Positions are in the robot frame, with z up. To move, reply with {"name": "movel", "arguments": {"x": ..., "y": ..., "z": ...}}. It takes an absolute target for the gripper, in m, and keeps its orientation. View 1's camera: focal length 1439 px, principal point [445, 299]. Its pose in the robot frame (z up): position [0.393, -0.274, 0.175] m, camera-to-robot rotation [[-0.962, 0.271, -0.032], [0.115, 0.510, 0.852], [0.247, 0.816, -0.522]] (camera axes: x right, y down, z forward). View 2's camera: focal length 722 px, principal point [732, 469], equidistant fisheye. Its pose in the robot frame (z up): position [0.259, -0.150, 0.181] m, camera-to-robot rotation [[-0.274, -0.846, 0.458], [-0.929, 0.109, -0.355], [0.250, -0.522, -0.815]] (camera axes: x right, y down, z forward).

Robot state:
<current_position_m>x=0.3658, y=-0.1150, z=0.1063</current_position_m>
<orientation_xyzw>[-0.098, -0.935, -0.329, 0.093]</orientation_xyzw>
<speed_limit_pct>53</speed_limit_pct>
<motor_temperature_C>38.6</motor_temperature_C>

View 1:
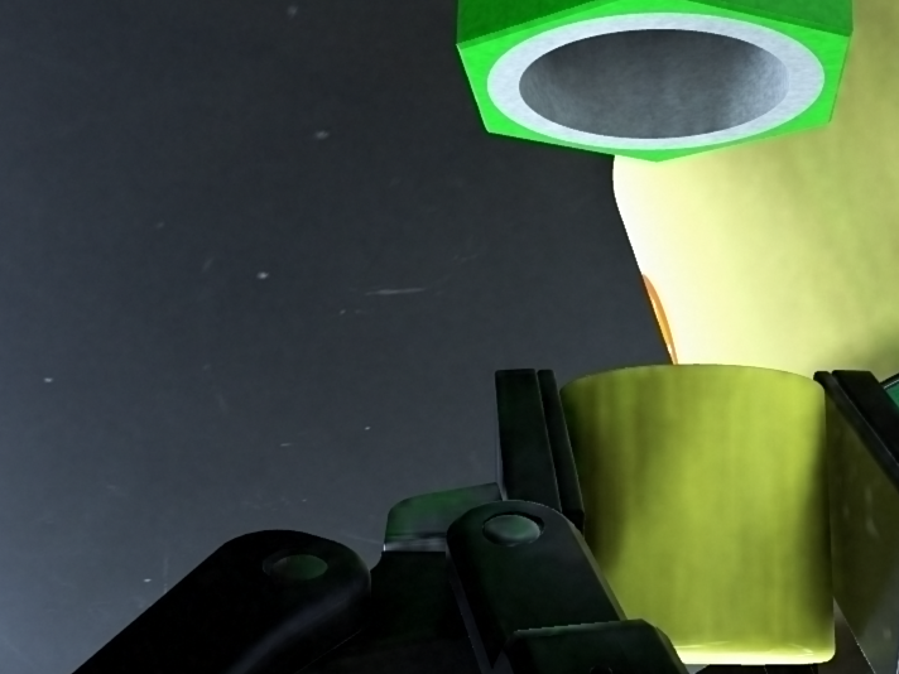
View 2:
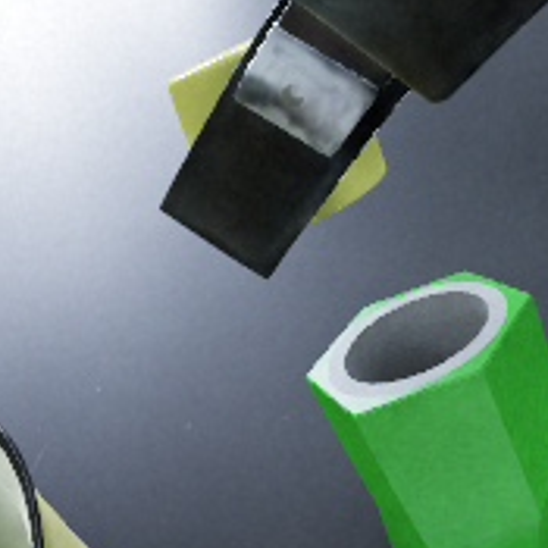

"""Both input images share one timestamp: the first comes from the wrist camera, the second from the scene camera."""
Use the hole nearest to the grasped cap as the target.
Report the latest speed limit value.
53%
